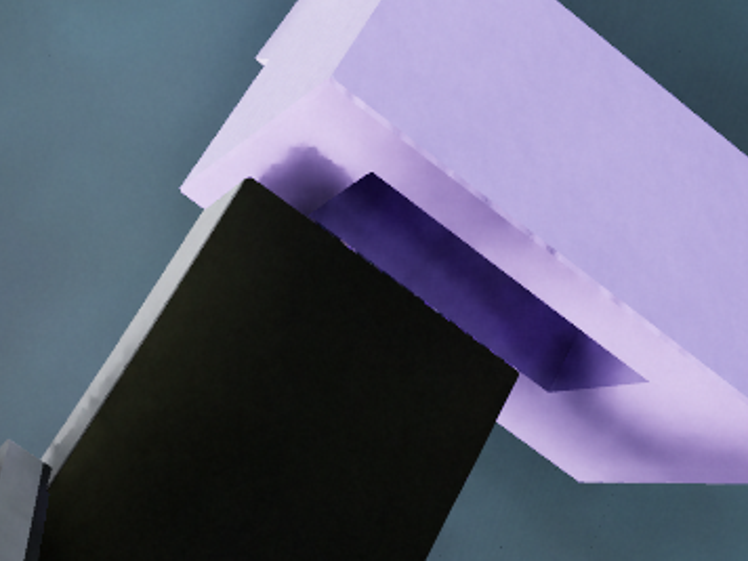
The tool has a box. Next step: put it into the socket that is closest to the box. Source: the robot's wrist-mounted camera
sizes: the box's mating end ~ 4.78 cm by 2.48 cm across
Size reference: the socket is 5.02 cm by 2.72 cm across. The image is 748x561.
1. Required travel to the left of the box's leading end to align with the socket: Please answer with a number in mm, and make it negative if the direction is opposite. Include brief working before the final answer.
Leading end at (354, 283), socket at (468, 292)
Gap along the axis ≈ 8.2 mm
Pushed straight in, it lands at (381, 238)
Its miss has a component of 101.9 px to the left
Scale that way ≈ 6.85 px/mm
Offset = 101.9 / 6.85 = 14.9 mm
Answer: -14.9

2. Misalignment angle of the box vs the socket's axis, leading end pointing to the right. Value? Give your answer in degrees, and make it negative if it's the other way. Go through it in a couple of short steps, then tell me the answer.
Leading end at (354, 283)
30 mm back along its center line: (245, 466)
If it were straight, that would be at (245, 465)
The difference has a component of 0.4 px to the left
At about 7.4 px/mm, that's 0.4 / 7.4 = 0.1 mm
Its tail end leans asin(0.1 / 30) = 0° that way
Answer: 0

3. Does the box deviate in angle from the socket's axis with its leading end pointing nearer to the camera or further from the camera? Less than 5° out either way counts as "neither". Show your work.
If it were straight, the box would be seen about 71° from end-on
It's seen about 74° from end-on
Its tail end leans 74 - 71 = 3° further from the camera, so its leading end points nearer to the camera
Answer: neither

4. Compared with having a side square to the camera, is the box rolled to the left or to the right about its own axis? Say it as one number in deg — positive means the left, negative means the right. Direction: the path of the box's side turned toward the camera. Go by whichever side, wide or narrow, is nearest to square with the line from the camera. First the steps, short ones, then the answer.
Across its leading end, its midline runs from (222, 187) to (479, 374)
Square to the camera, that would run from (214, 198) to (496, 369)
So it's rolled about 17° to the right
Answer: -17

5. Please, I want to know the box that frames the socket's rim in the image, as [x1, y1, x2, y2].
[300, 171, 650, 392]

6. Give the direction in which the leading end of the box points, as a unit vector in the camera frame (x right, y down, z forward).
[0.50, -0.79, 0.36]
